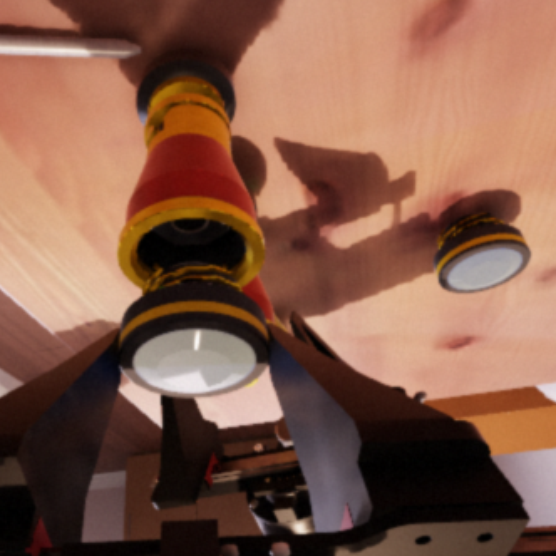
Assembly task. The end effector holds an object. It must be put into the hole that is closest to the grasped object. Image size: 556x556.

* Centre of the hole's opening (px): (191, 260)
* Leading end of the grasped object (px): (192, 285)
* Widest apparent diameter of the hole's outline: 119 px
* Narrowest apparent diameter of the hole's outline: 74 px
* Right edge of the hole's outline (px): (251, 259)
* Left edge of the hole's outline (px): (131, 262)
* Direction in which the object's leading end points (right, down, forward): [-0.04, -0.81, 0.58]
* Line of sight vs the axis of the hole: 51.9°
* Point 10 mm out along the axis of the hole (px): (192, 282)
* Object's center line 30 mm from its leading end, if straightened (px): (195, 355)
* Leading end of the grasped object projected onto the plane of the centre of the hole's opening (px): (192, 279)

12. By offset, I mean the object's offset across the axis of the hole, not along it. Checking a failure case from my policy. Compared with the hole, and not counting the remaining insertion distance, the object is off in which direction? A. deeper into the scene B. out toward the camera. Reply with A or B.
A

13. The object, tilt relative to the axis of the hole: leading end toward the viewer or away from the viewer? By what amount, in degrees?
Away, 4.9°

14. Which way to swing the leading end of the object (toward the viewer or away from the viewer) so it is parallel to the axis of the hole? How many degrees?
Toward, 4.9°
